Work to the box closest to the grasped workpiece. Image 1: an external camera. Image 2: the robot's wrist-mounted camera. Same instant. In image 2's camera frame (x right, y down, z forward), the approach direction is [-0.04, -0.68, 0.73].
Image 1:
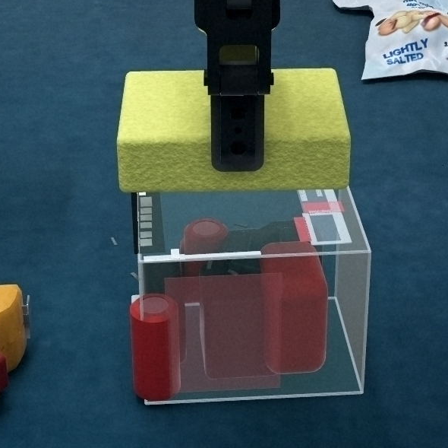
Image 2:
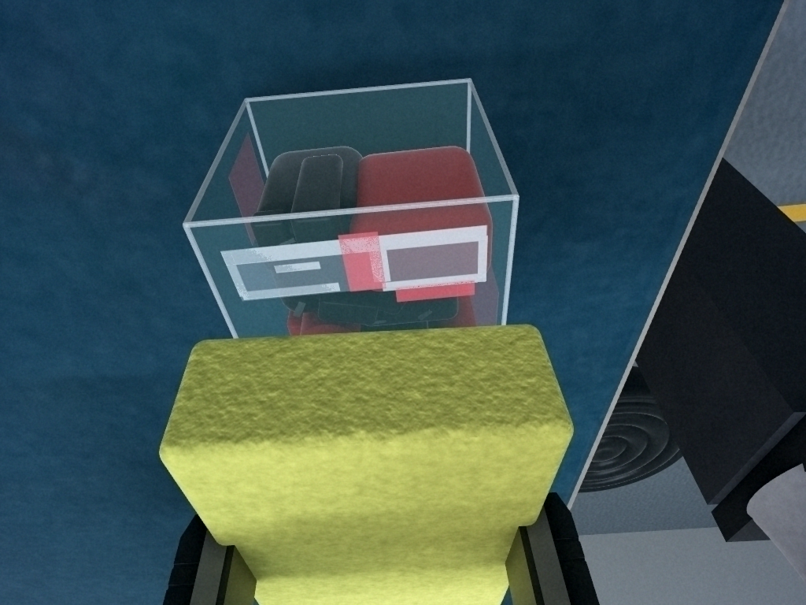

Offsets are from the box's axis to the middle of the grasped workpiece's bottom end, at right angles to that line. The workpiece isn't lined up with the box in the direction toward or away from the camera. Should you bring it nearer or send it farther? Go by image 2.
Nearer
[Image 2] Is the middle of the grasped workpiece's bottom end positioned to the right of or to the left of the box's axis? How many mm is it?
right, 1.0 mm
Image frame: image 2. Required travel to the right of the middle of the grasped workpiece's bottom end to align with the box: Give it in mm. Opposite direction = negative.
-1.0
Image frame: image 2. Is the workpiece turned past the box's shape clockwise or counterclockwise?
clockwise
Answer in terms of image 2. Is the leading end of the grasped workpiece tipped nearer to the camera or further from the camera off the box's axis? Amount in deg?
0°
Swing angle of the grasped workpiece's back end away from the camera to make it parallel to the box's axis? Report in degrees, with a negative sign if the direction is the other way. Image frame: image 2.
0
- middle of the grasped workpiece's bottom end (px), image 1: (232, 154)
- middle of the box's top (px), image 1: (244, 209)
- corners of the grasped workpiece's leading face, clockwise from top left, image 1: (129, 121), (333, 118), (348, 191), (120, 194)
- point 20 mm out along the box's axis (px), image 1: (244, 171)
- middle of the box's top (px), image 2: (374, 356)
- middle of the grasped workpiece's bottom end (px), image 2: (377, 451)
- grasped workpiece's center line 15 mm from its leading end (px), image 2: (379, 506)
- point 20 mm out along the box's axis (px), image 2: (374, 411)
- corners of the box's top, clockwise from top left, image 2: (177, 224), (522, 194), (495, 437), (283, 454)
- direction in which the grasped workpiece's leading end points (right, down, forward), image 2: [-0.06, -0.69, 0.73]
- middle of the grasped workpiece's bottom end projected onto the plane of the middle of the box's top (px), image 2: (377, 367)
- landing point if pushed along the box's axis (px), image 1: (232, 210)
